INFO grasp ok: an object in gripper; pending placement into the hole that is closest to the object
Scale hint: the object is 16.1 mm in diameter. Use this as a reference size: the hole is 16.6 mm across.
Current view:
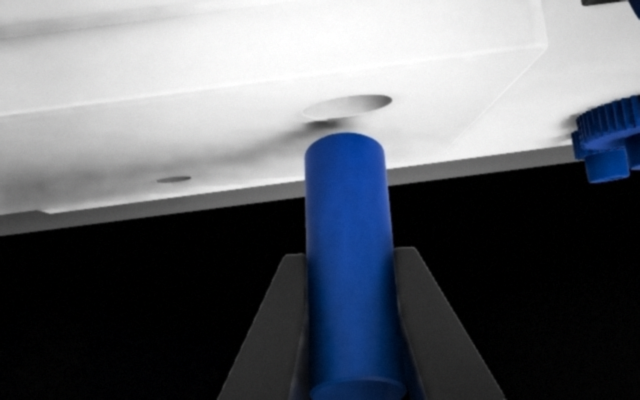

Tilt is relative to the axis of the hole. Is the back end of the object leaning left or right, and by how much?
Left, 4°
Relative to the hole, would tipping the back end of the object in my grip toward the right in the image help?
Yes
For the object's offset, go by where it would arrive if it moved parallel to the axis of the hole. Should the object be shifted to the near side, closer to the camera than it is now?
Yes
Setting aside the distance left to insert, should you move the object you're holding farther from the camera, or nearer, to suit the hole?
Nearer
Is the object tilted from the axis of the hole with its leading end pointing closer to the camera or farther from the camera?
Farther
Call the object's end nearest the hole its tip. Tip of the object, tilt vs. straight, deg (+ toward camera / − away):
-27°
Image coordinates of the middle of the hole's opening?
(347, 107)
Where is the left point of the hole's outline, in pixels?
(302, 114)
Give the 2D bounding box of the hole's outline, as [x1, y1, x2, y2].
[302, 95, 391, 118]
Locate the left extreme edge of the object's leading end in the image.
(304, 159)
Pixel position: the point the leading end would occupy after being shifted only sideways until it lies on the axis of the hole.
(352, 144)
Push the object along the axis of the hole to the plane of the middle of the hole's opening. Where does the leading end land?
(339, 121)
